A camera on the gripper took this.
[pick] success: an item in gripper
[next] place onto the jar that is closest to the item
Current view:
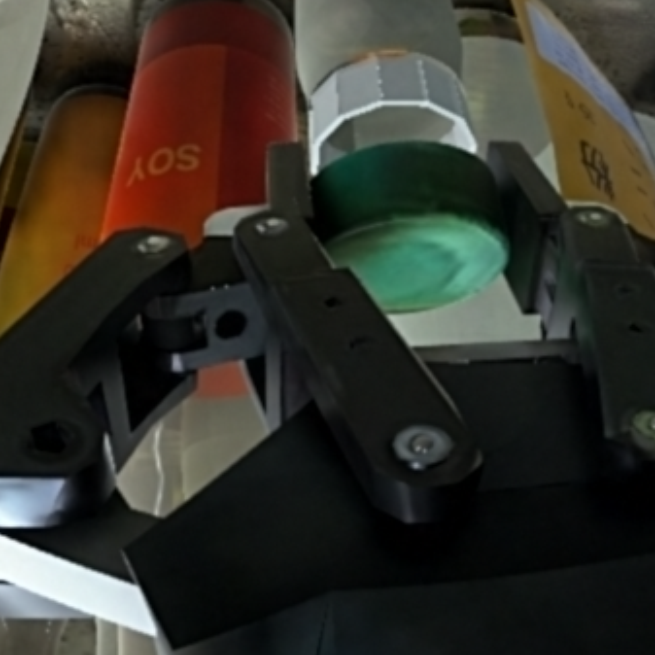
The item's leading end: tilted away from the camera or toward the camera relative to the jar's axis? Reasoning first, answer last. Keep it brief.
If it were straight, the item would be seen about 52° from end-on
It's seen about 56° from end-on
Its tail end leans 56 - 52 = 4° away from the camera, so its leading end points toward the camera
Answer: Toward
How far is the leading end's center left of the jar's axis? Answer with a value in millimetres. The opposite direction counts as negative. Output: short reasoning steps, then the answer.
Leading end at x=397, y=199, jar at x=393, y=158
Gap along the axis ≈ 11.6 mm
Pushed straight on, it lands at x=392, y=157
Its miss has a component of 1.0 px left
Scale that way ≈ 4.57 px/mm
Offset = 1.0 / 4.57 = 0.2 mm
Answer: 0.2
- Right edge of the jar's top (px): x=475, y=147
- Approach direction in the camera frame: [0.01, -0.73, 0.68]
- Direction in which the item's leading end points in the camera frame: [-0.01, -0.77, 0.63]
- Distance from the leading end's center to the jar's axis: 0.6 mm
